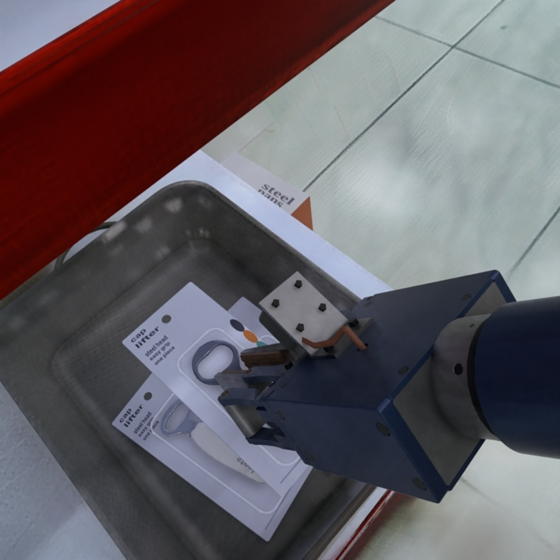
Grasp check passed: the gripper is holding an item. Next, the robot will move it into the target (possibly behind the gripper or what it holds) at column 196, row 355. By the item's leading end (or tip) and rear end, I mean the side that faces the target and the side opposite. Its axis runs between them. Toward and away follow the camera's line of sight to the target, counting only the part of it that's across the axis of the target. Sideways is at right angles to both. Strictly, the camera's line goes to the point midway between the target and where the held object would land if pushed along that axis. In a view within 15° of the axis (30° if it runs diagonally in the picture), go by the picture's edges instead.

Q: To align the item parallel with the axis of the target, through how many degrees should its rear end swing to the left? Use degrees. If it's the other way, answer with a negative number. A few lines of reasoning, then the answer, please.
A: Leading end at x=230, y=376
10 mm back along its center line: x=228, y=371
If it were straight, that would be at x=227, y=371
The difference has a component of 0.8 px to the right
At about 1.47 px/mm, that's 0.8 / 1.47 = 0.5 mm
Its rear end leans asin(0.5 / 10) = 3° that way, so its leading end points to the left
Answer: 3

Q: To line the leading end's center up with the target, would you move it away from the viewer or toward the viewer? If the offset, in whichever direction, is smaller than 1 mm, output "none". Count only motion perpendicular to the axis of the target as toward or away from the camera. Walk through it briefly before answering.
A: Leading end at x=230, y=376, target at x=196, y=355
Gap along the axis ≈ 13.0 mm
Pushed straight in, it lands at x=234, y=382
Its miss has a component of 43.4 px toward the viewer
Scale that way ≈ 1.22 px/mm
Offset = 43.4 / 1.22 = 35.6 mm
Answer: away

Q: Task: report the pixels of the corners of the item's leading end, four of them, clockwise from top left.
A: x=121, y=342, x=190, y=281, x=351, y=414, x=281, y=498

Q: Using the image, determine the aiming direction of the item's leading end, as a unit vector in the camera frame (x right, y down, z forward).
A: [0.05, 0.53, 0.85]

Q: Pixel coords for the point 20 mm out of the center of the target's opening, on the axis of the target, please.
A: x=189, y=344

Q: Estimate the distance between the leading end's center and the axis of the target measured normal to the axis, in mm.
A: 37.7 mm
